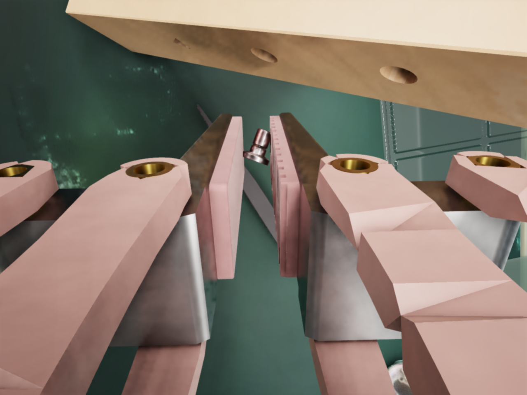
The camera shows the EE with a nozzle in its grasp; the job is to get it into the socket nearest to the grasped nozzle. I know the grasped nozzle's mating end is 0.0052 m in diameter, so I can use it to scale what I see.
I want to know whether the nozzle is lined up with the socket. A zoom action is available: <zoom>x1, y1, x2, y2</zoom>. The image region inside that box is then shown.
<zoom>210, 20, 390, 200</zoom>
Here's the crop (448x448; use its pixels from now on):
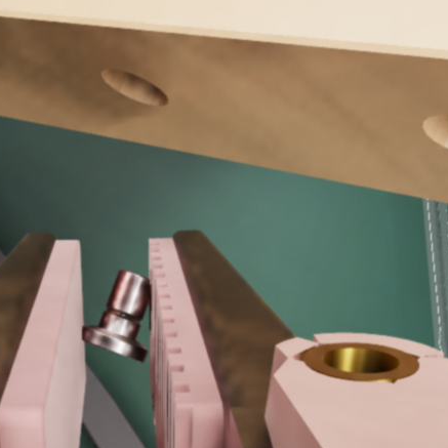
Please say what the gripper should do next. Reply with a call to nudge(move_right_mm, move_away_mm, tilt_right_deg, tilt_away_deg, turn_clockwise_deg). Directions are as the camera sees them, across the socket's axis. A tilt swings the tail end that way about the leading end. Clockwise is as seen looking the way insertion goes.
nudge(-9.0, 3.2, -1, -2, 0)
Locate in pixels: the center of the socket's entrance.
[135, 88]
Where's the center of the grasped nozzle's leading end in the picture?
[137, 275]
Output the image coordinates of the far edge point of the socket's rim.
[132, 98]
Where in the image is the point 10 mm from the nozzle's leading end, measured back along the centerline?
[111, 348]
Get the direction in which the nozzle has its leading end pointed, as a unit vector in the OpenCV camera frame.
[0.35, -0.93, -0.11]
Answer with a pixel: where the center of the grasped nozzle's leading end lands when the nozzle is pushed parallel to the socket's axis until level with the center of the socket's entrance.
[202, 108]
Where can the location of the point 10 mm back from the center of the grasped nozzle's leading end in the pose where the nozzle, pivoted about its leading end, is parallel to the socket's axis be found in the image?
[109, 348]
